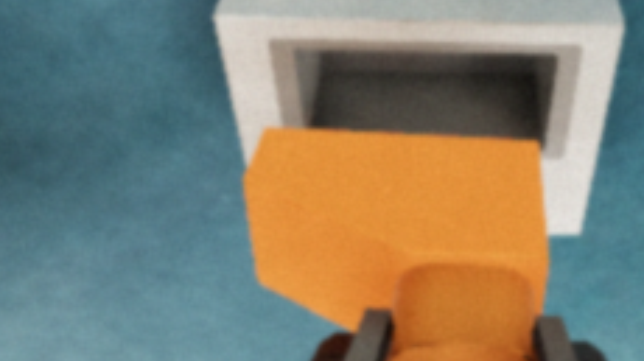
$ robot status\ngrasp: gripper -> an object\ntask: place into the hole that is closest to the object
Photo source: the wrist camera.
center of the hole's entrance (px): (426, 103)
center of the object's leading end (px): (402, 186)
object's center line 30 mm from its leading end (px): (388, 279)
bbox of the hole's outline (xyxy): [293, 48, 558, 151]
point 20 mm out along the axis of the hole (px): (425, 157)
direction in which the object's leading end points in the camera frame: [0.01, -0.56, 0.83]
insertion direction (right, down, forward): [-0.03, -0.67, 0.74]
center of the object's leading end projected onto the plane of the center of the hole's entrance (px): (406, 108)
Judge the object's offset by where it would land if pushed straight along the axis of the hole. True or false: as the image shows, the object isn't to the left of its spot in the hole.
False
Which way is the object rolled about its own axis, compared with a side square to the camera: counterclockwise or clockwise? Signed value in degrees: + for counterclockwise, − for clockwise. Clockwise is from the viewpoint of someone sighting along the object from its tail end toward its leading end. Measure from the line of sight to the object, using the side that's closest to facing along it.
6.4
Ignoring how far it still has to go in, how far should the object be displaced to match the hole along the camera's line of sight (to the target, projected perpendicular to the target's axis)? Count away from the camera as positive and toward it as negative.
-2.3 mm
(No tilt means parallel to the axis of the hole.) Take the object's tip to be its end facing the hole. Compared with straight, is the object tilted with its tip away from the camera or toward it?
It's tilted with its tip away from the camera.
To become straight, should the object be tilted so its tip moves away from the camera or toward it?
It should be tilted so its tip moves toward the camera.
